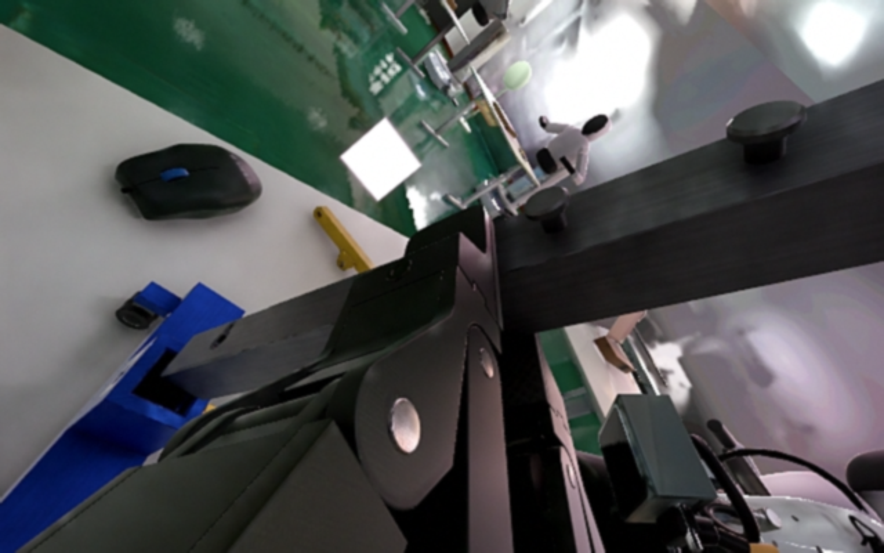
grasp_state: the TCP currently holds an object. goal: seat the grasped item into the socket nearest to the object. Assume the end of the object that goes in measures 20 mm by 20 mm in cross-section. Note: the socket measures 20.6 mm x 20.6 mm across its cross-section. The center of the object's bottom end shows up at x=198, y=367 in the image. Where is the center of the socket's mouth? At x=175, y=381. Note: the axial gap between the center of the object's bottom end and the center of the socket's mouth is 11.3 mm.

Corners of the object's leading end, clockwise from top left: x=194, y=334, x=232, y=360, x=203, y=401, x=158, y=375
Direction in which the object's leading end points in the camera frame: [-0.85, 0.27, 0.44]
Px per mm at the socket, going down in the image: 2.6
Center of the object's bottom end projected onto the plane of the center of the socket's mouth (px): x=186, y=376

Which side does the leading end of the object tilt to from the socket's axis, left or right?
Left

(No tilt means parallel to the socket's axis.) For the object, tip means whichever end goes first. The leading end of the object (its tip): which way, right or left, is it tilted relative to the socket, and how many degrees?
Left, 8°

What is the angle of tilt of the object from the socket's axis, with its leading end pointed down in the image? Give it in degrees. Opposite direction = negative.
-7

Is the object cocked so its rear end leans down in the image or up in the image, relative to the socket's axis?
Down

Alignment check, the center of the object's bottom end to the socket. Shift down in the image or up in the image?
Down

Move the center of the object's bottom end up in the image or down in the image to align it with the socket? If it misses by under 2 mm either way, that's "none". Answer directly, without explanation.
Down

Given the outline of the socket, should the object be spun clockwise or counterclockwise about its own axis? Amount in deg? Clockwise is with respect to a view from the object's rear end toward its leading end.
1 deg counterclockwise

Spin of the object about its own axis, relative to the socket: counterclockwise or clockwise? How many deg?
1 deg clockwise
